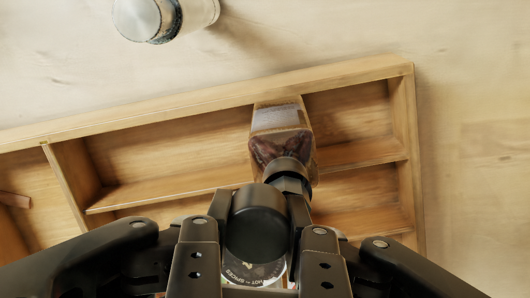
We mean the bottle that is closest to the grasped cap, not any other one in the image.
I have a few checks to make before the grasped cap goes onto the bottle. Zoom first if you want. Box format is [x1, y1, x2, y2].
[140, 108, 330, 298]
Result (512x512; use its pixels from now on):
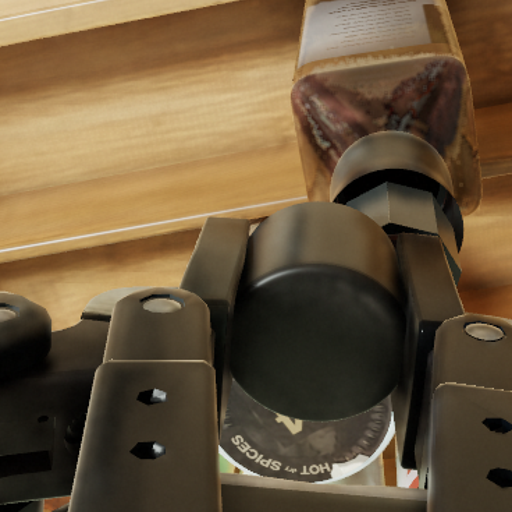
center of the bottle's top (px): (397, 279)
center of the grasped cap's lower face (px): (319, 273)
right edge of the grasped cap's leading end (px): (400, 271)
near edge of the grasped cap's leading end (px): (317, 200)
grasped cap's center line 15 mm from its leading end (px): (317, 326)
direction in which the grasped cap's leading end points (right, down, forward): [0.00, -0.38, 0.93]
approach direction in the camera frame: [0.01, -0.37, 0.93]
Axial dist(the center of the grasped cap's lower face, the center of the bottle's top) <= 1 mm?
no
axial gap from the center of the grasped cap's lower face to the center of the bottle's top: 7.3 mm
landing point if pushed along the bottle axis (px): (320, 250)
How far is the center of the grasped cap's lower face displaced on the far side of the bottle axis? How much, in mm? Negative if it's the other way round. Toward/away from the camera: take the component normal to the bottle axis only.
-5.8
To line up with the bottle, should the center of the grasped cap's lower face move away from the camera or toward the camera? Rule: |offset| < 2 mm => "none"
away
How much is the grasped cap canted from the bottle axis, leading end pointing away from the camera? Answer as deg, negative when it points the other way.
0
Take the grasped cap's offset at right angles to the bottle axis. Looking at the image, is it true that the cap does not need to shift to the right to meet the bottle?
No
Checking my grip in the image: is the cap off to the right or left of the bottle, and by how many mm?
Left, 12.9 mm
